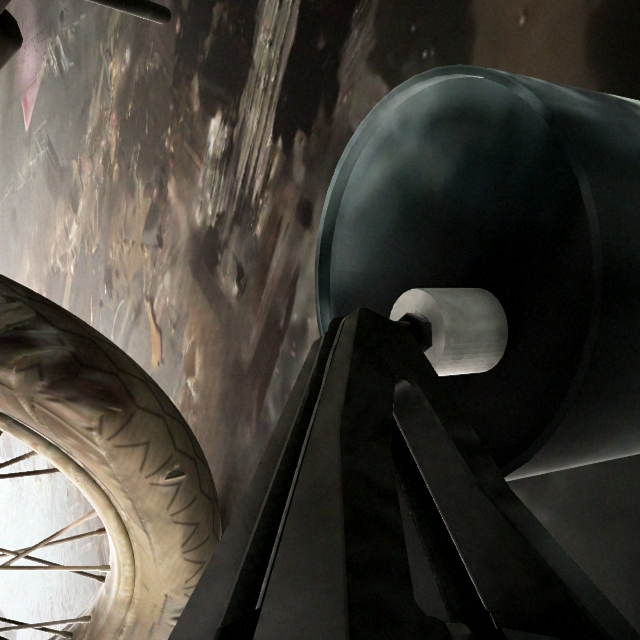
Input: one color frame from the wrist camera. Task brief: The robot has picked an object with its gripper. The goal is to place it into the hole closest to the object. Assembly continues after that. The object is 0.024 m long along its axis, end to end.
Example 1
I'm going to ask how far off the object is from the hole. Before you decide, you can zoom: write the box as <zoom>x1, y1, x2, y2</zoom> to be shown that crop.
<zoom>260, 170, 500, 410</zoom>
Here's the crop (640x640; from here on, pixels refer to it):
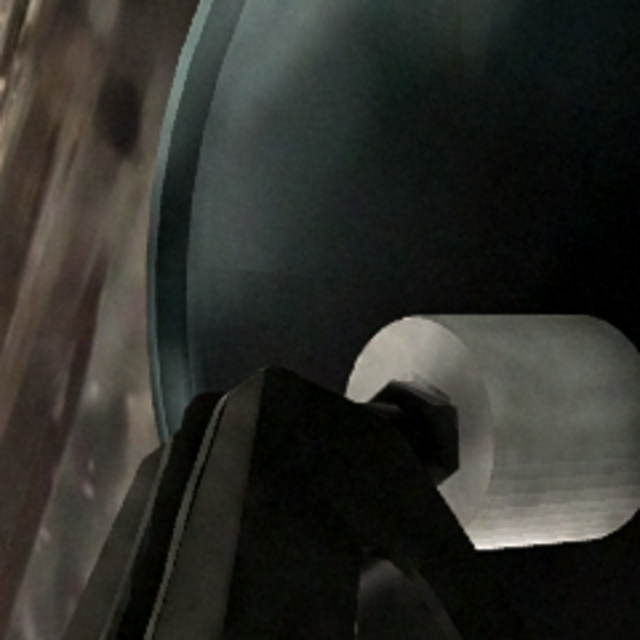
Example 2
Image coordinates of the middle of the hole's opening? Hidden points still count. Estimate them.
[414, 435]
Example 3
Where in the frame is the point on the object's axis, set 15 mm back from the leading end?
[290, 436]
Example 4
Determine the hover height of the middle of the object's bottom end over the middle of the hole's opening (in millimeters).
1.7
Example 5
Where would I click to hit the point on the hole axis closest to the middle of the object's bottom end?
[398, 435]
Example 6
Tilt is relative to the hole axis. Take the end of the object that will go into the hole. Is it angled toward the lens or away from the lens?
Away from the lens
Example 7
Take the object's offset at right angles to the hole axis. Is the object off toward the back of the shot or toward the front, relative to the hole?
Toward the front
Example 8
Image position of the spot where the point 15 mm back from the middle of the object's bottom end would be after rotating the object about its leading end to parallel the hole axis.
[263, 450]
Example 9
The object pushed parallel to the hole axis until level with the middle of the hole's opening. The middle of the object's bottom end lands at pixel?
[438, 441]
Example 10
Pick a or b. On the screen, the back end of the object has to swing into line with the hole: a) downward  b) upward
a
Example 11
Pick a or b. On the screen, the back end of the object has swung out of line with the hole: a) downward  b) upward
b
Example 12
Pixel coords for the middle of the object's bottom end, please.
[421, 441]
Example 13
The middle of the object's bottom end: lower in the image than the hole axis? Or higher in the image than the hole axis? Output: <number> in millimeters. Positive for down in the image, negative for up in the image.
0.6
